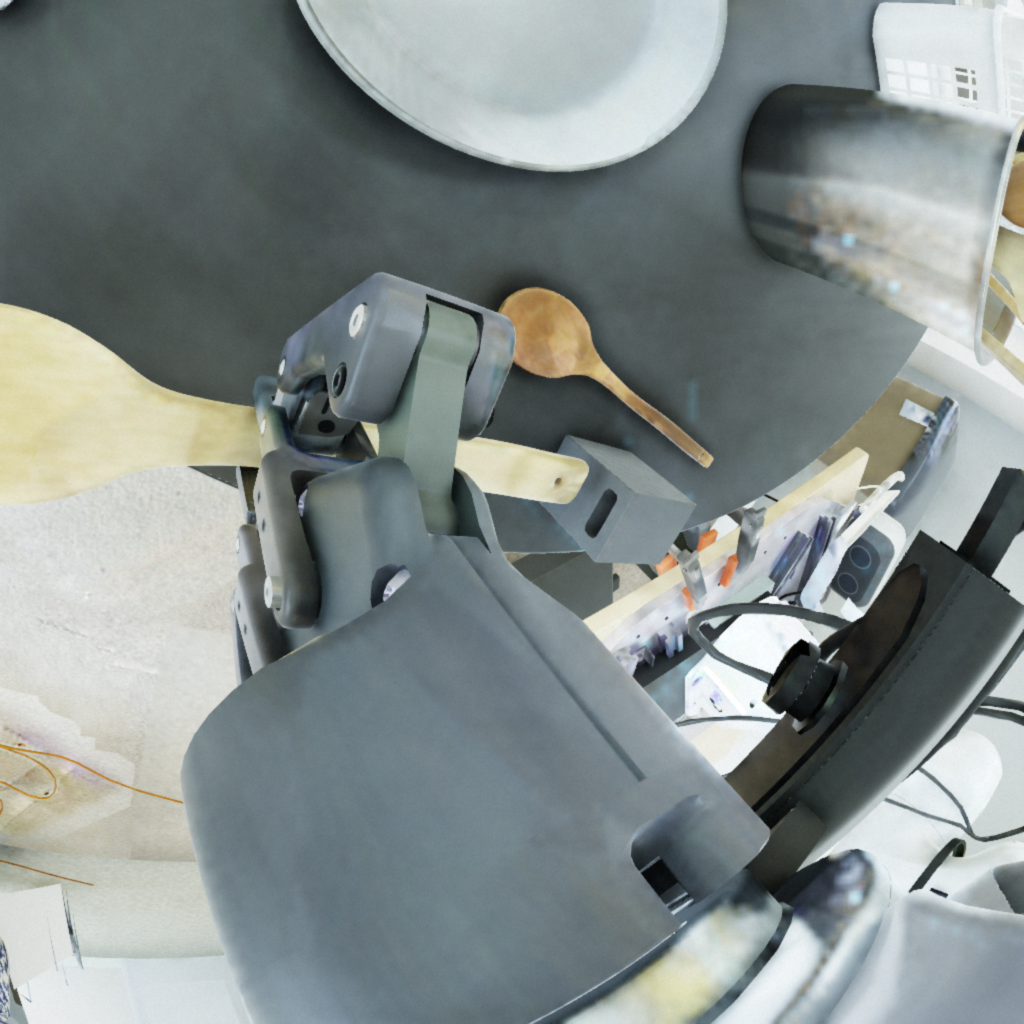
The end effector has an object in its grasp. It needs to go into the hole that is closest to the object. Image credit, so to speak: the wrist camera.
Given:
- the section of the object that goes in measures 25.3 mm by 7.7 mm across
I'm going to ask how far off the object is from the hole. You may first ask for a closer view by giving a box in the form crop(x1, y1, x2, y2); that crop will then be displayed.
crop(410, 340, 670, 600)
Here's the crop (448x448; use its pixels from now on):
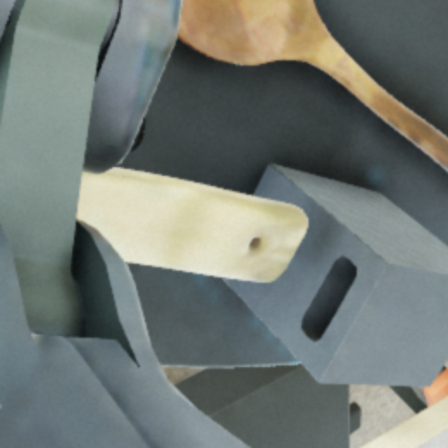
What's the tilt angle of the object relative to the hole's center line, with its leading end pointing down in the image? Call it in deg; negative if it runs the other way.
-1
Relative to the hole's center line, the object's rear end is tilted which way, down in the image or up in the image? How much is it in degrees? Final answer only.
Down, 1°
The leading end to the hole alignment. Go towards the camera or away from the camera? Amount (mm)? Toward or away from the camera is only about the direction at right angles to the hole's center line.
Towards, 4.0 mm
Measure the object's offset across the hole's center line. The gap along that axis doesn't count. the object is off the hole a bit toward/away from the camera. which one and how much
away, 4.0 mm
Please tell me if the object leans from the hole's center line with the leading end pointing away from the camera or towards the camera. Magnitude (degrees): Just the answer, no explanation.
Away, 5°
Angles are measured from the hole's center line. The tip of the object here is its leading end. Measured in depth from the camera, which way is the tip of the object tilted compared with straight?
Away from the camera
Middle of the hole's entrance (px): [328, 299]
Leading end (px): [291, 246]
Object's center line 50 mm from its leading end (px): [165, 227]
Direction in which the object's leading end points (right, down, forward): [0.73, 0.05, 0.68]
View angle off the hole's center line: 43°
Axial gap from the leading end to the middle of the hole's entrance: 15.1 mm
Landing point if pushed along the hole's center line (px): [326, 252]
